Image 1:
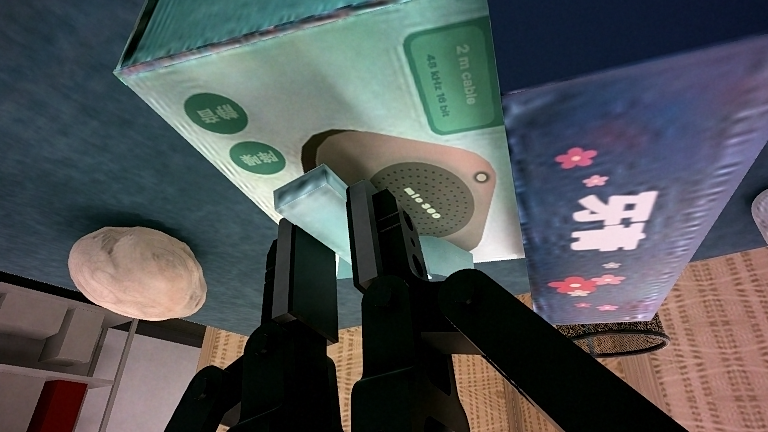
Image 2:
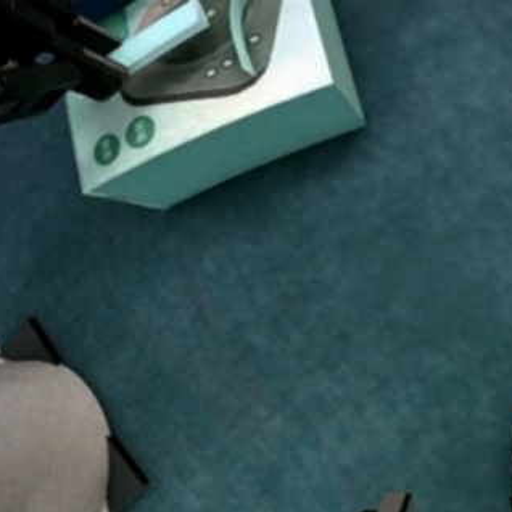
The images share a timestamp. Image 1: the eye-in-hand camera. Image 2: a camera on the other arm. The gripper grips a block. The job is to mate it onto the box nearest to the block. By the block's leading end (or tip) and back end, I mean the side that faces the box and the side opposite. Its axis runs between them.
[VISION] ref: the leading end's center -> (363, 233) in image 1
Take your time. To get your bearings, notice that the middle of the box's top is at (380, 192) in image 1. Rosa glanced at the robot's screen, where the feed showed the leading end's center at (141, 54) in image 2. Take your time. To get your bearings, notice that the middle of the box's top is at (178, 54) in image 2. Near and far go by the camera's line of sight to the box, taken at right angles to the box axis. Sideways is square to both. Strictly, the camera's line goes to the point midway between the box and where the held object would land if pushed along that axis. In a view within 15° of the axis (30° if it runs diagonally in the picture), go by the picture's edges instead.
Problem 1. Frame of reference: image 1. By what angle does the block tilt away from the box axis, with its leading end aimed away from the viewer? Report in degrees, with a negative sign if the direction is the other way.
5
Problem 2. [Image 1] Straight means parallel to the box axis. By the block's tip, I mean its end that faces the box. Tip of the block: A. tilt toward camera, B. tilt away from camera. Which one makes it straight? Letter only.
A
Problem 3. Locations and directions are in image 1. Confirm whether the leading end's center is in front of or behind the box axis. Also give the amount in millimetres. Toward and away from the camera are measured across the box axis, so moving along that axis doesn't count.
10.0 mm in front
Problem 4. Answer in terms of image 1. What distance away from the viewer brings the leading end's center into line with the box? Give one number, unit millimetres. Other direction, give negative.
10.0
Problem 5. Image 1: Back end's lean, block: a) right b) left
a
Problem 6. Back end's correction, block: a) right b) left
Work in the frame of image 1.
b
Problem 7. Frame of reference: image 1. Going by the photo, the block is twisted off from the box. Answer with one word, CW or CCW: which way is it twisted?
CCW
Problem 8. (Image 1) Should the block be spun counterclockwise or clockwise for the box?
Clockwise
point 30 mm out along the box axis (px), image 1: (378, 262)
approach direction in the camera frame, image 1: [0.03, -0.87, 0.49]
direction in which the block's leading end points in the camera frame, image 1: [-0.18, -0.82, 0.55]
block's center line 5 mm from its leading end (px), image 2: (137, 50)
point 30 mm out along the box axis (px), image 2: (153, 38)
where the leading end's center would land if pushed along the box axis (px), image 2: (161, 66)
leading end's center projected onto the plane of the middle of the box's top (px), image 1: (366, 177)
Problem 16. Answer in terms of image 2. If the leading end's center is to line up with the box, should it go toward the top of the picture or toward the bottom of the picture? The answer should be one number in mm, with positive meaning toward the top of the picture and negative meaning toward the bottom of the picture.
10.3
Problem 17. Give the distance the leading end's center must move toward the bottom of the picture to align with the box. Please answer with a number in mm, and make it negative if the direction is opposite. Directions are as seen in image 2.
-10.3
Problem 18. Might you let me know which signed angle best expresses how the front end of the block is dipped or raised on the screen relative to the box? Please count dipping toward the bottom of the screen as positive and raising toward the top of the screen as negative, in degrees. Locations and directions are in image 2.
+7°
